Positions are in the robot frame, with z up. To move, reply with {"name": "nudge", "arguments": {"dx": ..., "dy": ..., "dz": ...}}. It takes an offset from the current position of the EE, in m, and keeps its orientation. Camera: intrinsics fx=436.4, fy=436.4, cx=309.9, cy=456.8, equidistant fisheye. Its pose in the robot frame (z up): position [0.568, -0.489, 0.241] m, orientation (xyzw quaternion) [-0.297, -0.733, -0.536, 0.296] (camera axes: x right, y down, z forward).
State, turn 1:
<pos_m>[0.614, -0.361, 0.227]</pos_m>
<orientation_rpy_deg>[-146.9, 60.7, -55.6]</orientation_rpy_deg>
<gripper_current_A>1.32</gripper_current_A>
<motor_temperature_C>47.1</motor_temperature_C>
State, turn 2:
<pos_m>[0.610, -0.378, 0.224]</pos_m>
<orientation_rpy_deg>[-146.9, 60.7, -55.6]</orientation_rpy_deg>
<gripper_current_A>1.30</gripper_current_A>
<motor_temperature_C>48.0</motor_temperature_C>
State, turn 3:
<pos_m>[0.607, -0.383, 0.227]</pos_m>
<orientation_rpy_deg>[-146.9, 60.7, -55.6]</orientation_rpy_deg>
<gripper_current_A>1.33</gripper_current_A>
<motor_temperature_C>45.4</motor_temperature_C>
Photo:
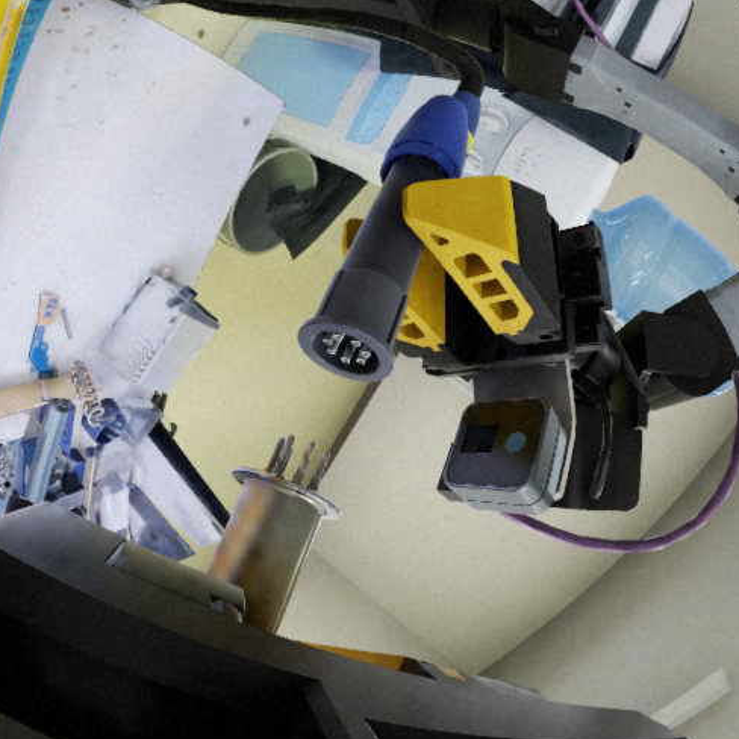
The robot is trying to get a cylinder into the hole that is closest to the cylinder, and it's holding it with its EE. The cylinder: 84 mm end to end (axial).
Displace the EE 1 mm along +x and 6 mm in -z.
{"name": "nudge", "arguments": {"dx": 0.001, "dy": 0.000, "dz": -0.006}}
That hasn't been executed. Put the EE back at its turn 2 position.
{"name": "nudge", "arguments": {"dx": 0.003, "dy": 0.005, "dz": -0.003}}
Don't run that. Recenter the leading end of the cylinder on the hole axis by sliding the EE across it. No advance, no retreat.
{"name": "nudge", "arguments": {"dx": 0.001, "dy": 0.006, "dz": -0.001}}
